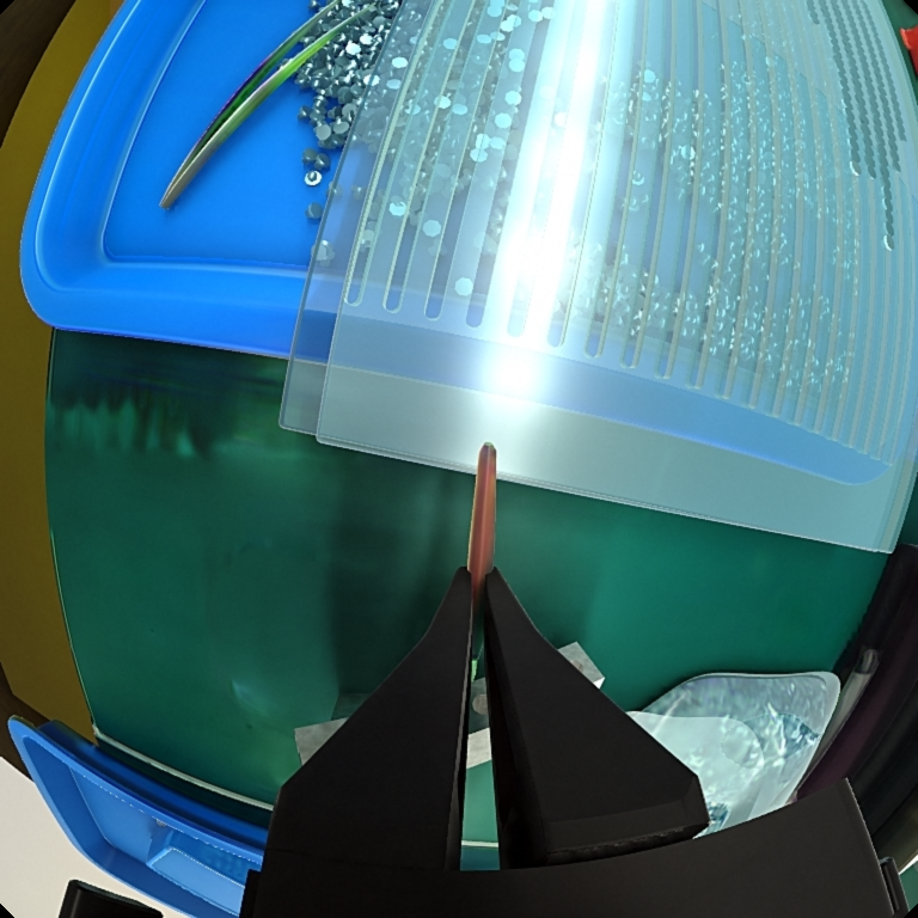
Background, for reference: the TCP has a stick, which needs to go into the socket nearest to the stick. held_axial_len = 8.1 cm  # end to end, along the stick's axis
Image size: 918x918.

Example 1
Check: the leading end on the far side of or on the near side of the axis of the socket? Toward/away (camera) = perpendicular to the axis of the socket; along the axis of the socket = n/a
Far side

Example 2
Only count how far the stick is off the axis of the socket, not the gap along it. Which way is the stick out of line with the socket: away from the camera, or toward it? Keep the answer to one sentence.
It is out of line away from the camera.

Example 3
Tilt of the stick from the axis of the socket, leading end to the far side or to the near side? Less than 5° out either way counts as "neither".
neither

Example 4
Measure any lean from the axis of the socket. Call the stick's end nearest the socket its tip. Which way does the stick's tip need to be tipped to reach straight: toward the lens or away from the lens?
Away from the lens, by 1.8°.

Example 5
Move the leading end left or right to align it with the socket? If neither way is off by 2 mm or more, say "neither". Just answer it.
Right

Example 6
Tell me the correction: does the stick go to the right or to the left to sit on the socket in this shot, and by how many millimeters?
To the right, 5 millimeters

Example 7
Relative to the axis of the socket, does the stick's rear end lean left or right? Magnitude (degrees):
0.2° left
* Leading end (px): (471, 680)
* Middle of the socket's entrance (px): (484, 704)
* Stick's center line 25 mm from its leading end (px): (475, 631)
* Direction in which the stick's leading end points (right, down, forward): [-0.02, 0.89, 0.46]
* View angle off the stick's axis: 33.7°
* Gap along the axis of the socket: 6 mm
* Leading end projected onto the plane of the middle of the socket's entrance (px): (470, 690)
